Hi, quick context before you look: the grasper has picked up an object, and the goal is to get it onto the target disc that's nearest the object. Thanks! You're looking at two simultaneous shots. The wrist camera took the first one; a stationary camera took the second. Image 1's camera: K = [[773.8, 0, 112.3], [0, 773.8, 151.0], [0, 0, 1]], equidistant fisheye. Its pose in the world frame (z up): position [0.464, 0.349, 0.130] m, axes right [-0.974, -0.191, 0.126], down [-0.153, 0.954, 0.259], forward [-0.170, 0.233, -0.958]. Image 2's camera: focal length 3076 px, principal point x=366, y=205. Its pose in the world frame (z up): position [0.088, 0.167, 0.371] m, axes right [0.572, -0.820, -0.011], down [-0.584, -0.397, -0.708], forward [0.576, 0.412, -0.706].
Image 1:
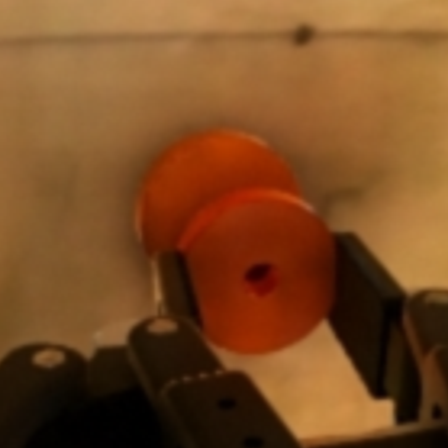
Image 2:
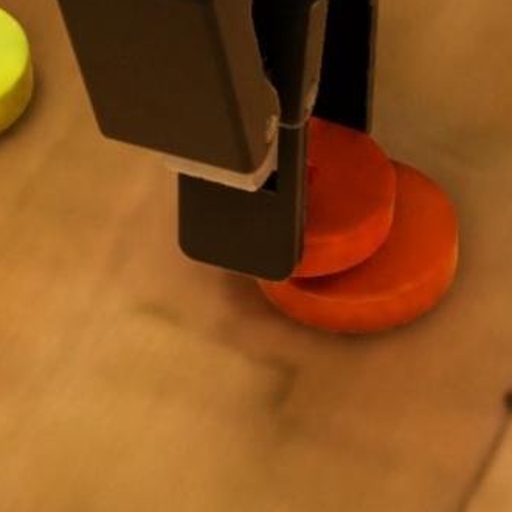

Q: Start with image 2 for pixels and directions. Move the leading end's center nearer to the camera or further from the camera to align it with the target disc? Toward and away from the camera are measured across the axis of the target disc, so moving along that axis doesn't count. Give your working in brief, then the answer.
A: Image 2: leading end at x=292, y=211, target disc at x=354, y=224
Image 1: leading end at x=253, y=265, target disc at x=224, y=219
Let g be the gap along the axis, d the offset away from image 2's camera, and s the offset to the right in image 2
s ≈ -11.2 mm
In image 2 it looks 2.5 mm out along the axis: 0.7 g + 0.71 d + 0.01 s = 2.5
In image 1 it looks -0.9 mm across the axis (right is positive): -0.98 d + 0.2 s = -0.9
Solving: g = 5.1 mm, d = -1.4 mm
Answer: further

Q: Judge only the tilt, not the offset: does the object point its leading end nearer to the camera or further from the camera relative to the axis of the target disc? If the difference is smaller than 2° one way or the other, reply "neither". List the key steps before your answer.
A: If it were straight, the object would be seen about 45° from end-on
It's seen about 49° from end-on
Its tail end leans 49 - 45 = 4° further from the camera, so its leading end points nearer to the camera
Answer: nearer

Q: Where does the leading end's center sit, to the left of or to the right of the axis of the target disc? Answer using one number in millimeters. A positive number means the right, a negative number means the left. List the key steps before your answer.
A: Leading end at x=292, y=211, target disc at x=354, y=224
Gap along the axis ≈ 5.0 mm
Pushed straight on, it lands at x=293, y=231
Its miss has a component of 61.3 px to the left
Scale that way ≈ 5.49 px/mm
Offset = 61.3 / 5.49 = 11.2 mm
Answer: -11.2

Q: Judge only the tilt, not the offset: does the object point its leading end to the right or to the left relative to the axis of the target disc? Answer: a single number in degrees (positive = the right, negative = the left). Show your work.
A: Leading end at x=292, y=211
10 mm back along its center line: x=296, y=169
If it were straight, that would be at x=290, y=172
The difference has a component of 5.9 px to the right
At about 5.6 px/mm, that's 5.9 / 5.6 = 1.1 mm
Its tail end leans asin(1.1 / 10) = 6° that way, so its leading end points to the left
Answer: -6
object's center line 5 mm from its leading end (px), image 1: x=258, y=273
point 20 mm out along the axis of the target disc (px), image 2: x=352, y=144
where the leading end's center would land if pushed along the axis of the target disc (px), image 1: x=247, y=257

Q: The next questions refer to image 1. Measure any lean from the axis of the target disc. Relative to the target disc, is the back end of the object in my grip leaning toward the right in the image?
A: No

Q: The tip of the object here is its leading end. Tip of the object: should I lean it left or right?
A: Left.
